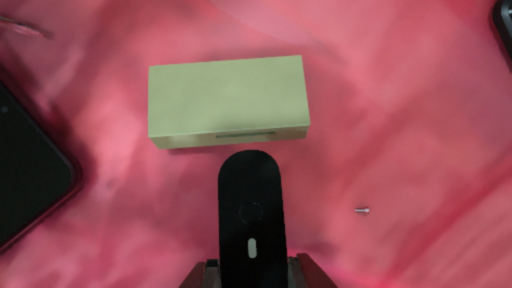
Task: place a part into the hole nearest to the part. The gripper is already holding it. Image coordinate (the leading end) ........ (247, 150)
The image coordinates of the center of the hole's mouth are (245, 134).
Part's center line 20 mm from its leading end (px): (251, 222)
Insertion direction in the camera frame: [-0.08, -0.94, 0.32]
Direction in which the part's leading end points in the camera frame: [-0.06, -0.93, 0.35]
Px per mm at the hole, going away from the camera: 1.1
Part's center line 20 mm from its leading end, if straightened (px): (252, 222)
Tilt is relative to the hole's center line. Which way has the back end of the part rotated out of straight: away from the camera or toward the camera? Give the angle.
Toward the camera, 1.9°
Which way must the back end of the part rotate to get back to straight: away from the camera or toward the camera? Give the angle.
Away from the camera, 1.9°
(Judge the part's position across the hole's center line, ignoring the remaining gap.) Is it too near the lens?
Yes
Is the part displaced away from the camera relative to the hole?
No
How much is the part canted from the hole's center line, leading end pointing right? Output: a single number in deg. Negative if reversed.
1.1
